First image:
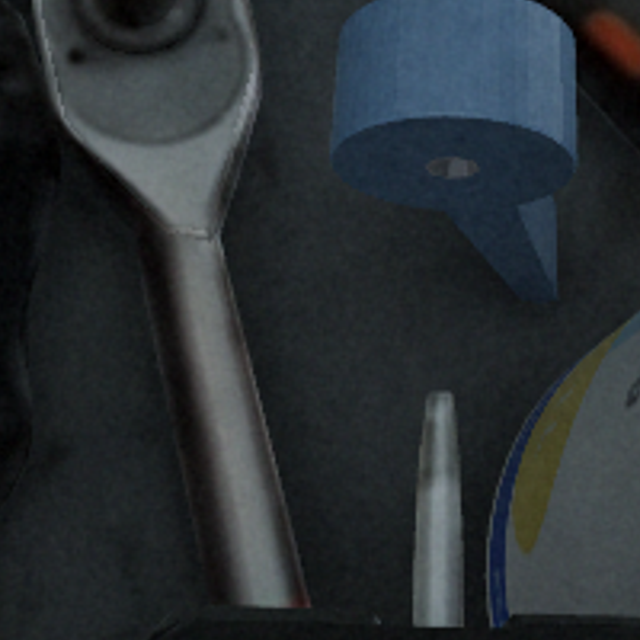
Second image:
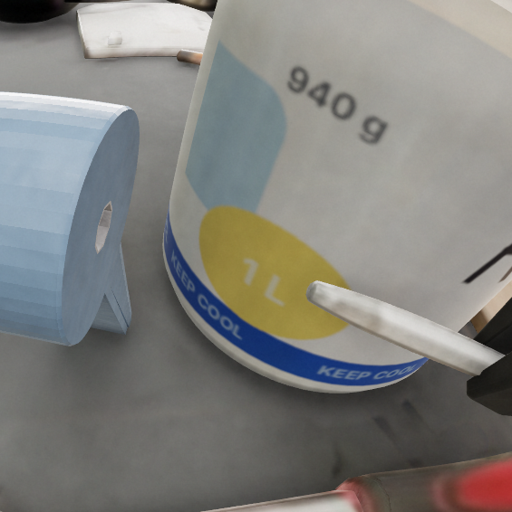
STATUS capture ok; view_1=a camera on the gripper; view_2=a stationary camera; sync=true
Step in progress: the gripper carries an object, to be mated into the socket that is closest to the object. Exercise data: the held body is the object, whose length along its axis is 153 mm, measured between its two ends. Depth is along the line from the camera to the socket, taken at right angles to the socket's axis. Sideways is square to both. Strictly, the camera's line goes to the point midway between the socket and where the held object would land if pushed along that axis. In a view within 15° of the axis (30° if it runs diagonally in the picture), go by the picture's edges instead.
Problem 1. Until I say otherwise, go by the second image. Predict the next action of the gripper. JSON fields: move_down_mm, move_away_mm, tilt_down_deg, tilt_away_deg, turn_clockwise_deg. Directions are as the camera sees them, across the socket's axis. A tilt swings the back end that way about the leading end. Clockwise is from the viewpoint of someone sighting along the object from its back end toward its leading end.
{"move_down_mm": -1.8, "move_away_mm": -1.2, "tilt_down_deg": -4, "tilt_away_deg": -8, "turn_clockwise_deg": 0}
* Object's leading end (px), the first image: (440, 390)
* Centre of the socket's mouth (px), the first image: (452, 167)
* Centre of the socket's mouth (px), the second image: (103, 227)
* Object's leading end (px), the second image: (309, 289)
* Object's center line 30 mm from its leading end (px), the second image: (444, 347)
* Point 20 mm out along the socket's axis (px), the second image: (227, 255)
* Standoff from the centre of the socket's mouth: 34.6 mm
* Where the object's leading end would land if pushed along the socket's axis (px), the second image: (102, 238)
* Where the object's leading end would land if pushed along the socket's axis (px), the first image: (447, 172)
